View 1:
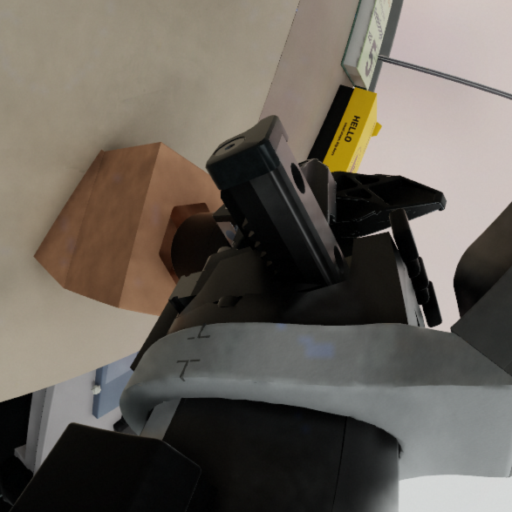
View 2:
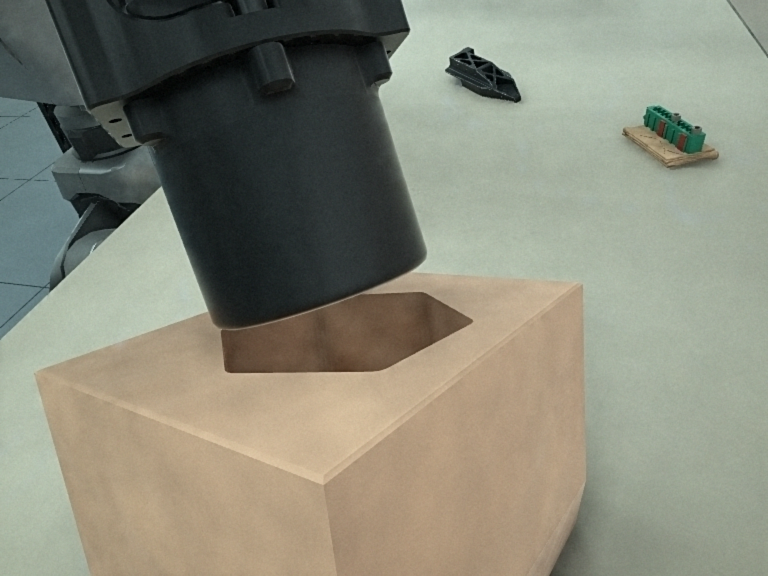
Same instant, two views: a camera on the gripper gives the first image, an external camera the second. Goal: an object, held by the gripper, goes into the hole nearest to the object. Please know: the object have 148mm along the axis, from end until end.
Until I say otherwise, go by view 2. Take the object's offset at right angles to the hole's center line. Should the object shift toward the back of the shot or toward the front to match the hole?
Toward the back
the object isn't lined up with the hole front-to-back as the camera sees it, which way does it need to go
back, away from the camera
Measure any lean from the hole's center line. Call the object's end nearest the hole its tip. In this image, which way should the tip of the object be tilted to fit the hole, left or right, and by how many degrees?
Left, 11 degrees
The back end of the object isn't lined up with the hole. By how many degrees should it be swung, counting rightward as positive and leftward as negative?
+11°
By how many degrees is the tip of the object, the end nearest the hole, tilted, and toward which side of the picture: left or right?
11° to the right
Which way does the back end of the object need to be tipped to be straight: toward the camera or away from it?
The back end needs to be tipped toward the camera.
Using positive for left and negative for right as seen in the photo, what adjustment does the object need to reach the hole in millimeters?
-2.7 mm
